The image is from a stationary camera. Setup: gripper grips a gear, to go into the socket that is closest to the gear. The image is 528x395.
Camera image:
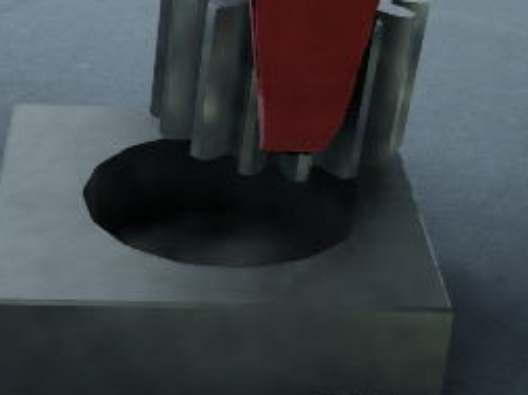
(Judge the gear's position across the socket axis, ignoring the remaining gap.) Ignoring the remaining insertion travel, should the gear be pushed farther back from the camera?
No.

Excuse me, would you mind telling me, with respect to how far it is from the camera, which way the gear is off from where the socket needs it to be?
Too far from the camera

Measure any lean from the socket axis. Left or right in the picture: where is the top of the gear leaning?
Right

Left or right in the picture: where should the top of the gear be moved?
Left

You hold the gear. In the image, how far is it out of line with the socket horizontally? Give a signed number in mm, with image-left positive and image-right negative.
-8 mm

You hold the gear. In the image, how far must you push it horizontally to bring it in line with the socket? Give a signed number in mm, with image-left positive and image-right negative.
+8 mm

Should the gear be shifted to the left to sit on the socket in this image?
Yes
